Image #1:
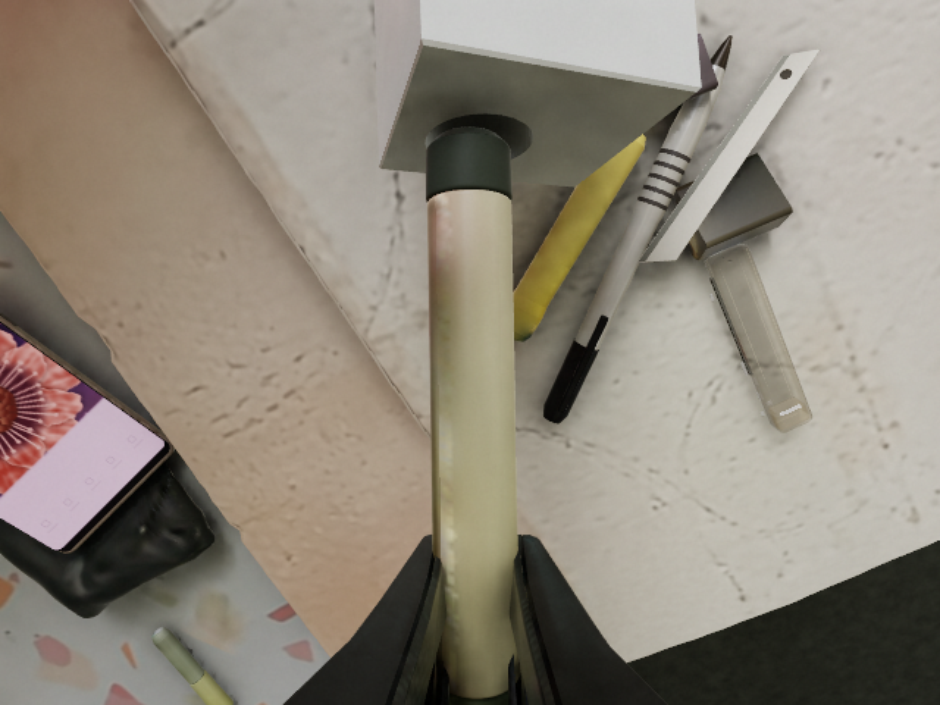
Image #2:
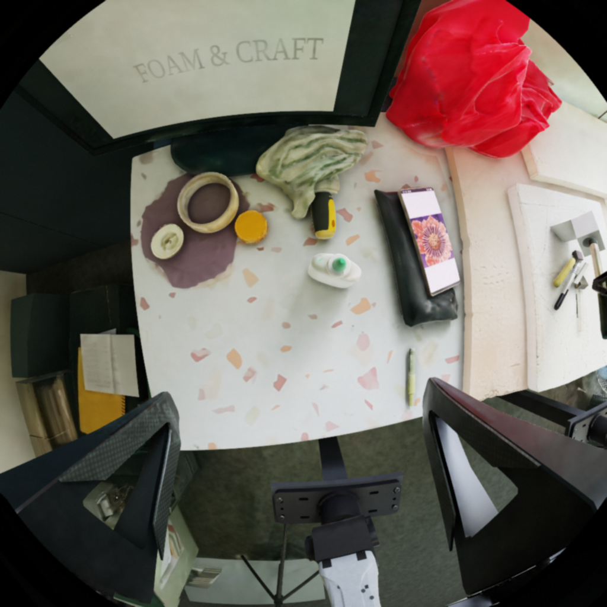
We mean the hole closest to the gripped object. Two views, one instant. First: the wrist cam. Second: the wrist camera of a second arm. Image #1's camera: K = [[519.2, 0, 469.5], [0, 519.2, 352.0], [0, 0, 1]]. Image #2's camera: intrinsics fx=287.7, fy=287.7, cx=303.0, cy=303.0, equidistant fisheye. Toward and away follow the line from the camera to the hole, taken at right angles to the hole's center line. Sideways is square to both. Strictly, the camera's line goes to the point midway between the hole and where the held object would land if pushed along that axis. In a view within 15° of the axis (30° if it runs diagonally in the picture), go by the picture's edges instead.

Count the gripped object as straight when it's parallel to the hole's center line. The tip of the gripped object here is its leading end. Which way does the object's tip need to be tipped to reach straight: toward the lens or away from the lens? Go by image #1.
Away from the lens, by 3°.
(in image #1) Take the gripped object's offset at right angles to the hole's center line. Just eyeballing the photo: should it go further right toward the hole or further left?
It should go further right.
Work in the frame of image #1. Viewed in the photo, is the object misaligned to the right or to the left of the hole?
Left
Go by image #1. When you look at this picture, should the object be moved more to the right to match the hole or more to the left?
right
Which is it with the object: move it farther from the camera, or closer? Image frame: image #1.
Move it farther from the camera, 9.4 mm.
